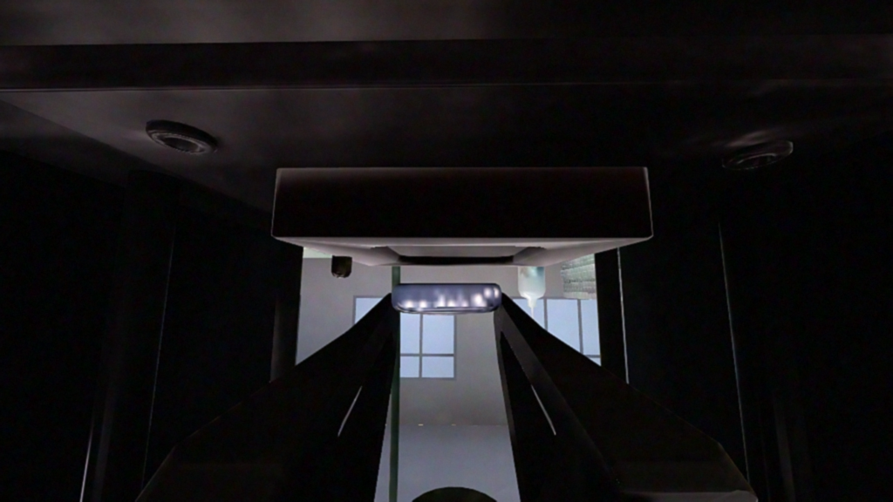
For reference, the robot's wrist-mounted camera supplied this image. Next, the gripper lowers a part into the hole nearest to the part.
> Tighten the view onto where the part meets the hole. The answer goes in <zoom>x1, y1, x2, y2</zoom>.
<zoom>320, 80, 690, 450</zoom>
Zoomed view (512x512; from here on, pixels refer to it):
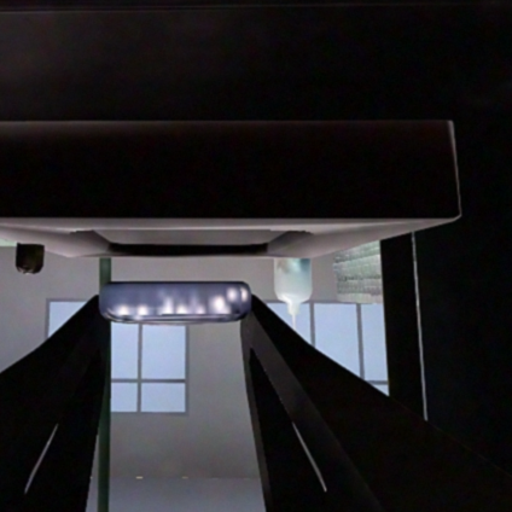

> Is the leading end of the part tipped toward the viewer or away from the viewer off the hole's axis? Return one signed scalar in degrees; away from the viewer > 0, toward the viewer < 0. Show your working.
If it were straight, the part would be seen about 89° from end-on
It's seen about 89° from end-on
Its rear end leans 89 - 89 = 0°
=> 0

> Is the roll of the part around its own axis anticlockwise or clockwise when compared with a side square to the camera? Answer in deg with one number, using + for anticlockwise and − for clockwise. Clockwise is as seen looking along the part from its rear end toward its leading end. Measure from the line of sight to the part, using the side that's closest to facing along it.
-2

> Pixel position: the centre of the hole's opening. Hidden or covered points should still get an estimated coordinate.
(189, 245)

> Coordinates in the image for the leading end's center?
(173, 282)

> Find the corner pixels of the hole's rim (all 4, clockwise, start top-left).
(57, 229), (327, 230), (268, 255), (109, 254)

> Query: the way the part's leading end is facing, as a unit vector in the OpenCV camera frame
[0.00, -0.99, 0.13]

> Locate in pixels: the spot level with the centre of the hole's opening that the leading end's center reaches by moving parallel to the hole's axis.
(173, 253)

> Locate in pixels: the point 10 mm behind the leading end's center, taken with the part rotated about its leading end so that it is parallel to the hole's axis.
(173, 317)

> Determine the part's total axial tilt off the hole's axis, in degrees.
1
